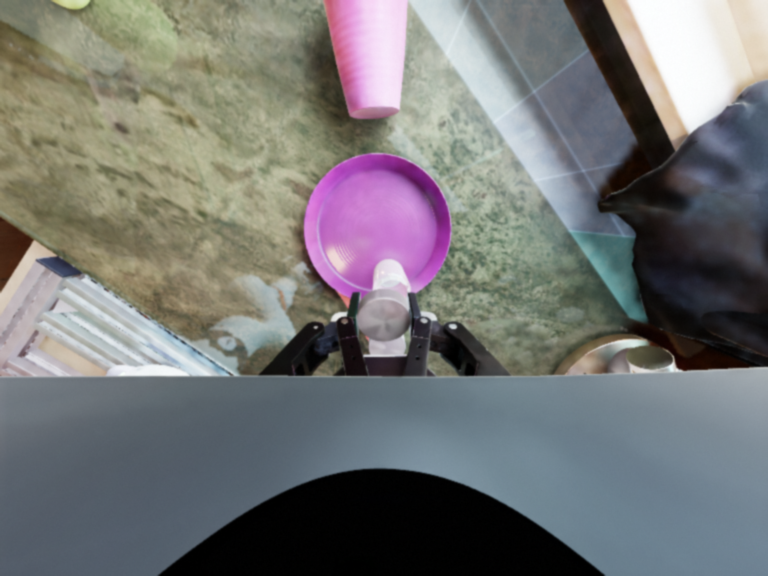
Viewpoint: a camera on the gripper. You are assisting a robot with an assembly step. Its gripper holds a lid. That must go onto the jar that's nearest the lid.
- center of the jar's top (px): [392, 295]
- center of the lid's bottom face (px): [383, 310]
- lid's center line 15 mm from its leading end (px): [383, 321]
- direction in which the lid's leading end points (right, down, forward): [-0.01, -0.49, 0.87]
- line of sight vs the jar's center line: 20.7°
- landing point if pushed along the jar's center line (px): [382, 291]

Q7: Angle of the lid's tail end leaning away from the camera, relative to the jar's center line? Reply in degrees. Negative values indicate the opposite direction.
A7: +10.7

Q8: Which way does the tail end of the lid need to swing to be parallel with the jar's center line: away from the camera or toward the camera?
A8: toward

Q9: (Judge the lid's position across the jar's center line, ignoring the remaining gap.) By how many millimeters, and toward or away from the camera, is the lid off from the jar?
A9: 5.8 mm toward the camera.

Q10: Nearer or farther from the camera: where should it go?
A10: farther

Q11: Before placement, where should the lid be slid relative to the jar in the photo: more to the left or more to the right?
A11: It should be slid more to the right.
